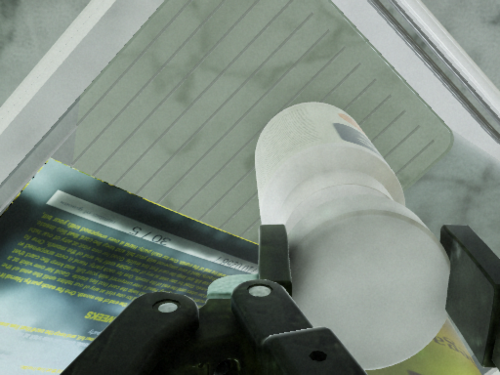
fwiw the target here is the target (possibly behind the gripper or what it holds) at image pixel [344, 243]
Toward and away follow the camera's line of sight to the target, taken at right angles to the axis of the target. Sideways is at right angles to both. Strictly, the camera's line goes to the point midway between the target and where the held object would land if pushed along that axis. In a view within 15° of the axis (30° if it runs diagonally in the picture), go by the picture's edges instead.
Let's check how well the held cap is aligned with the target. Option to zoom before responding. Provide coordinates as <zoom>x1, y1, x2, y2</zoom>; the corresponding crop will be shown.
<zoom>210, 85, 500, 375</zoom>
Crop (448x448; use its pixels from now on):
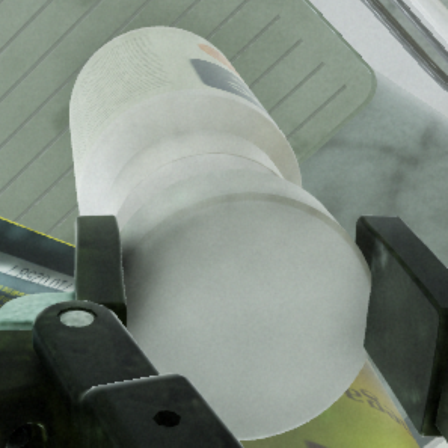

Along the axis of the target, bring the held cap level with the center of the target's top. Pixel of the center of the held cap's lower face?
[209, 243]

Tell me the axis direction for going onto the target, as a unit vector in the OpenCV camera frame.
[-0.03, -0.36, 0.93]

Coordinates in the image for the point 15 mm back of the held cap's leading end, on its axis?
[242, 322]

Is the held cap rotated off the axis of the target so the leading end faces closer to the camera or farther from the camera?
farther

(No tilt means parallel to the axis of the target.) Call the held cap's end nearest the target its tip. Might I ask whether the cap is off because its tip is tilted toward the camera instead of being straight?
No

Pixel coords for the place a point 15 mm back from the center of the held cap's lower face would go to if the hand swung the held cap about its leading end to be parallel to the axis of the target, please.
[244, 330]

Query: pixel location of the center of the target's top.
[207, 244]

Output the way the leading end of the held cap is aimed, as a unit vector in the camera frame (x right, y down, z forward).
[0.00, -0.26, 0.97]

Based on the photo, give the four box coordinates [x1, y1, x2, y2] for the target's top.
[110, 153, 305, 328]

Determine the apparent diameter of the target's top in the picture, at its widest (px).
199 px

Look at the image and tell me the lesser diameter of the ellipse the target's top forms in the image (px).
173 px

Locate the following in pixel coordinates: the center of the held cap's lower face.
[227, 287]

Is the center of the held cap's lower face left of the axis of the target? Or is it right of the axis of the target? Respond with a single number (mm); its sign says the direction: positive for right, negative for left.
0.4

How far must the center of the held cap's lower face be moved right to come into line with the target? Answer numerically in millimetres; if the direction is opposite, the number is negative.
-0.4

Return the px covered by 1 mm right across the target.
4.8
